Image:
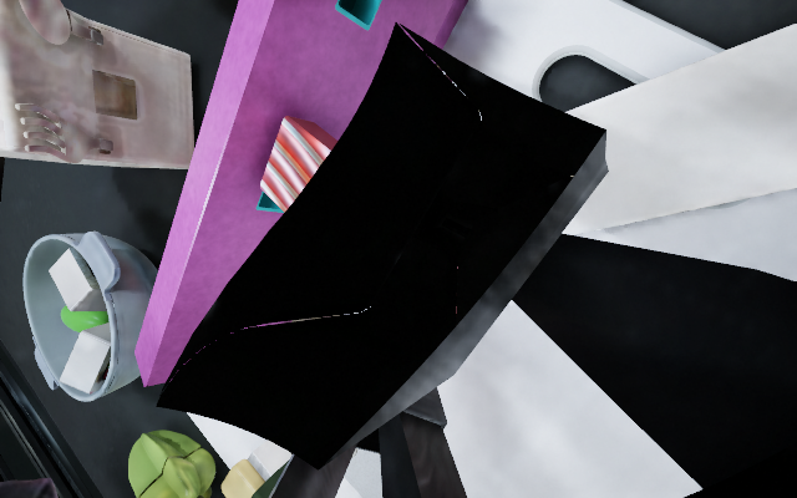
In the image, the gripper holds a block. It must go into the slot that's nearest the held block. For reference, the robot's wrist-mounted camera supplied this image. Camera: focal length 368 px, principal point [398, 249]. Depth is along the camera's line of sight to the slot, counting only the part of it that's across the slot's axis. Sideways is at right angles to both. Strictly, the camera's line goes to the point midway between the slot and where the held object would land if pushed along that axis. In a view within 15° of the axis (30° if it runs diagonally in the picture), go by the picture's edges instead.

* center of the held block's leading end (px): [285, 154]
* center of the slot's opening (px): [287, 176]
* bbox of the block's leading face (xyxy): [258, 113, 312, 188]
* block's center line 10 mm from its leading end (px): [304, 170]
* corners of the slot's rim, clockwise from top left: [285, 137], [316, 146], [288, 210], [258, 206]
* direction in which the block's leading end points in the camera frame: [-0.69, -0.60, 0.40]
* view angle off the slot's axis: 39°
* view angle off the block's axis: 45°
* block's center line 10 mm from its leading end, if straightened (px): [299, 169]
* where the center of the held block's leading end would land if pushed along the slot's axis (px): [281, 150]

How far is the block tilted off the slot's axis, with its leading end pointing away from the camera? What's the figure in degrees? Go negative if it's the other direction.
-8

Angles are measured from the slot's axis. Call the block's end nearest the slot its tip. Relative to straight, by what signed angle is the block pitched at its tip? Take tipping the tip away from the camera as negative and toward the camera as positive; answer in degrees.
+8°

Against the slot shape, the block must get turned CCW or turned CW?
CW

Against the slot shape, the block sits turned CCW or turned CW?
CCW

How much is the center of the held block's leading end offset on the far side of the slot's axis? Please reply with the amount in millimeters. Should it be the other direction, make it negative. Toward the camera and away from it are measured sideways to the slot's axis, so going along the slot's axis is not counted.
-9

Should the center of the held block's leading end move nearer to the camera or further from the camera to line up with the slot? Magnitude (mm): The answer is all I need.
further, 9 mm

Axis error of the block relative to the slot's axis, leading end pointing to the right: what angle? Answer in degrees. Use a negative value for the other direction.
-5

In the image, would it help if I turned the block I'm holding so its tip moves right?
Yes
